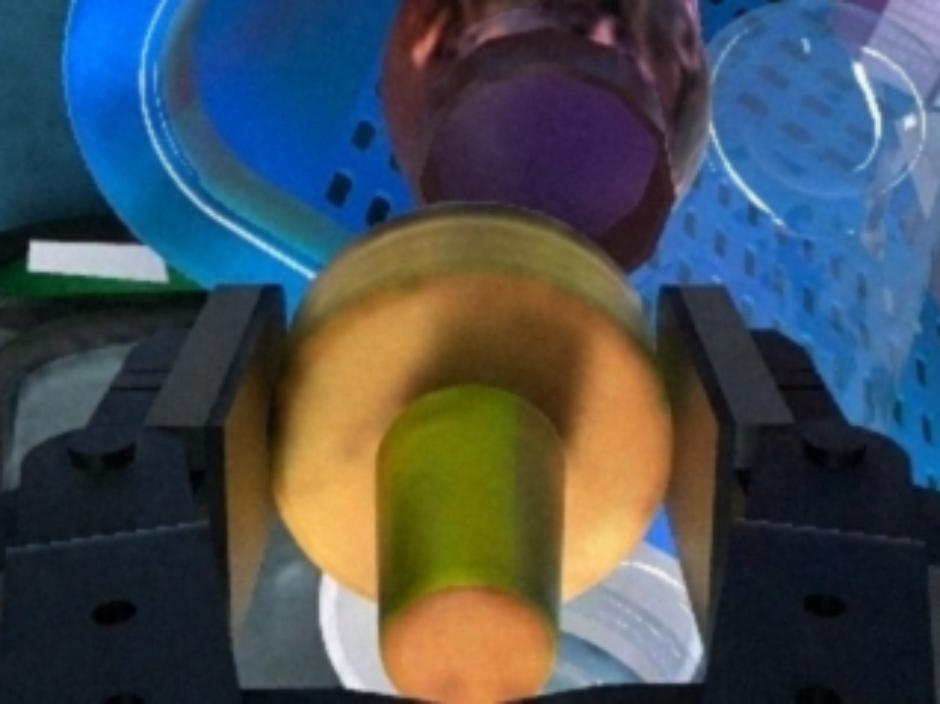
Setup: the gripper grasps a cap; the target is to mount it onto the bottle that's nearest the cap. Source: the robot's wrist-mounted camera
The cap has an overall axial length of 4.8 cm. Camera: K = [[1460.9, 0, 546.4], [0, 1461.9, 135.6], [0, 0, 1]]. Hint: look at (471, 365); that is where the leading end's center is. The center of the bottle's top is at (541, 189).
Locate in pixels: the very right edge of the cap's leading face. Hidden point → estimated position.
(652, 374)
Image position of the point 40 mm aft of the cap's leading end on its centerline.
(469, 594)
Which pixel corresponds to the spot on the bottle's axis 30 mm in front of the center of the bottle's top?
(537, 294)
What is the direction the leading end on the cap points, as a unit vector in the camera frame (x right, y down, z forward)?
[-0.05, -0.34, 0.94]
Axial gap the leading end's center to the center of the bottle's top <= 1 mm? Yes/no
no
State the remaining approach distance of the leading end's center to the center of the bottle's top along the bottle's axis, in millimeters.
34.9 mm
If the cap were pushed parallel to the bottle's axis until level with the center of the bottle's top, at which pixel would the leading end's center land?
(487, 232)
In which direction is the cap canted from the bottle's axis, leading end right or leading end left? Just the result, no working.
left
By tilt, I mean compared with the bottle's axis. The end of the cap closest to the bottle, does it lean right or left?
It leans left.
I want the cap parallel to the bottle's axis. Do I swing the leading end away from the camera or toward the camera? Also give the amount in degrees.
toward, 1 degree
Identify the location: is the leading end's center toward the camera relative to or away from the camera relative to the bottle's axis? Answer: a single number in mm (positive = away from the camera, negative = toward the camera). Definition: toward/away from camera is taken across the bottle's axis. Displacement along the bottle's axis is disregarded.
6.9
